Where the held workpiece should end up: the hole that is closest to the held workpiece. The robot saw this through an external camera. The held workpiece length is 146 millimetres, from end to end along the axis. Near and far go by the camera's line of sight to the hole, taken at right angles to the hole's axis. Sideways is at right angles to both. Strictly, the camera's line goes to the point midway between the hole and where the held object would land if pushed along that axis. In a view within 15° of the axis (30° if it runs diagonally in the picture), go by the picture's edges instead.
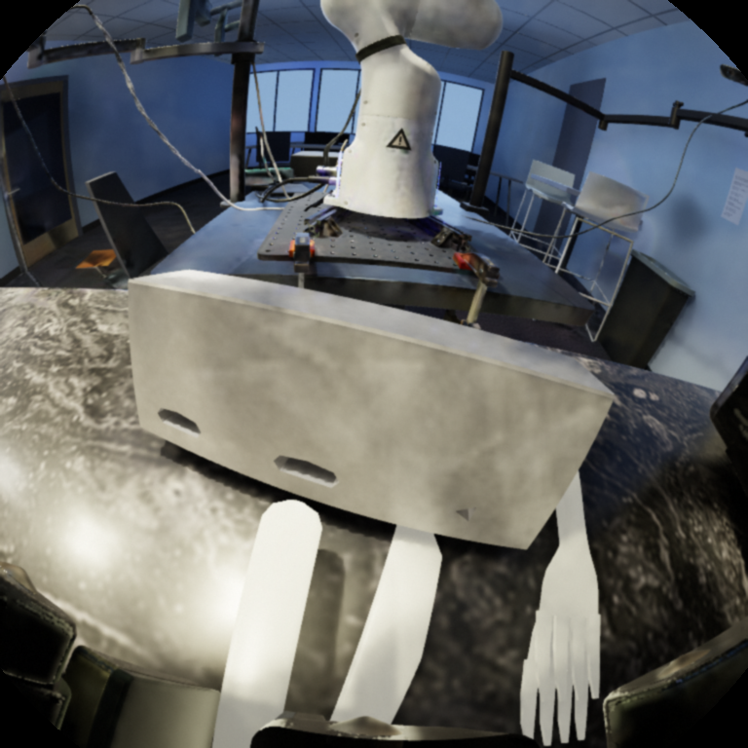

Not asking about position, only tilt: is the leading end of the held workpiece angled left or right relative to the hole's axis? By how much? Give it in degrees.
Left, 15°
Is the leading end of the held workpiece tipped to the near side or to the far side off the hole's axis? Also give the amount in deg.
Near side, 9°
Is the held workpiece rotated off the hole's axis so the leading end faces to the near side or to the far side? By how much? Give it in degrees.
Near side, 9°
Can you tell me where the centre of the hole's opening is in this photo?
[305, 470]
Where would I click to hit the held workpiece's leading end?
[295, 501]
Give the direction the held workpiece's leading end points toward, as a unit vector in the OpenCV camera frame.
[0.04, -0.58, 0.82]
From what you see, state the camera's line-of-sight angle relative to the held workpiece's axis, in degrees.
60°
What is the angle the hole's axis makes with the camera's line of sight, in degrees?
44°
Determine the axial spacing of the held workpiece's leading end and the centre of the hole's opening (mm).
10.7 mm
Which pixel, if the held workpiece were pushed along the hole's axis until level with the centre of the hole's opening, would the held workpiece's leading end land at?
[312, 473]
